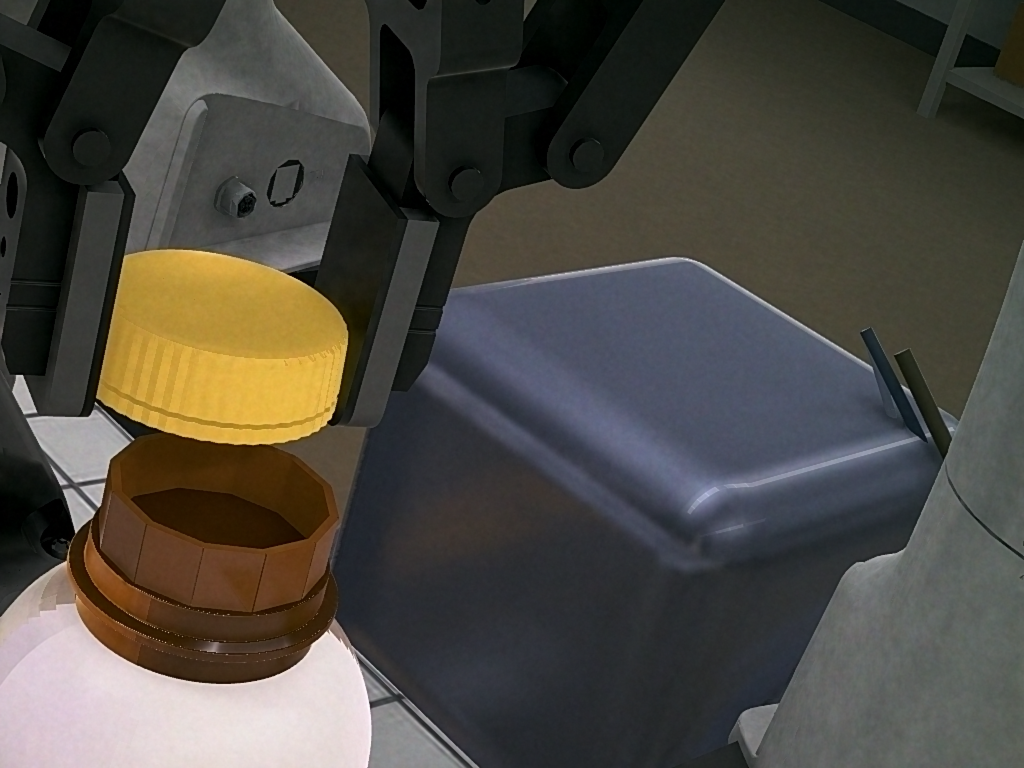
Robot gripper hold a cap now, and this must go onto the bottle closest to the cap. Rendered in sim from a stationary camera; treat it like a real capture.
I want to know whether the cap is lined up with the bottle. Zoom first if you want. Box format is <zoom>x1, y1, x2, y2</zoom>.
<zoom>0, 260, 470, 730</zoom>
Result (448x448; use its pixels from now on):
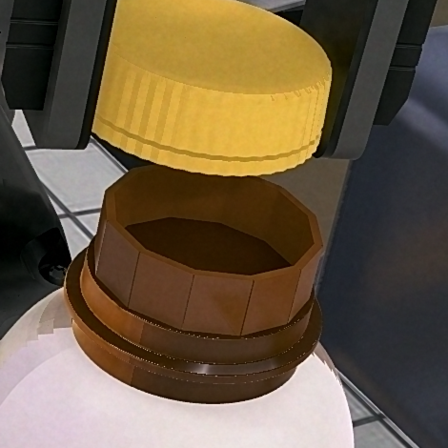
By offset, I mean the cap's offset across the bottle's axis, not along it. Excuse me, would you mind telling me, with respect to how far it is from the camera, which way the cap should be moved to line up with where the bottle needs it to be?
Nearer the camera
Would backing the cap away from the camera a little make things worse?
Yes
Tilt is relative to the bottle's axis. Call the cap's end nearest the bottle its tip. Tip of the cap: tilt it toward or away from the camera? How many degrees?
Away, 2°
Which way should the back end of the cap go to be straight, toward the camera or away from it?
Toward the camera, by 2°.
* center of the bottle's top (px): (214, 217)
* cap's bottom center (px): (195, 116)
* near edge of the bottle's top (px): (202, 275)
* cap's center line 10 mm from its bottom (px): (207, 59)
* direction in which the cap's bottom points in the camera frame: [-0.25, 0.89, 0.39]
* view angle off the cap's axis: 65°
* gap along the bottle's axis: 8.8 mm
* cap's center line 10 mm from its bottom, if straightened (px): (207, 60)
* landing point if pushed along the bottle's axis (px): (184, 164)
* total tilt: 2°
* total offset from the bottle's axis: 15.9 mm
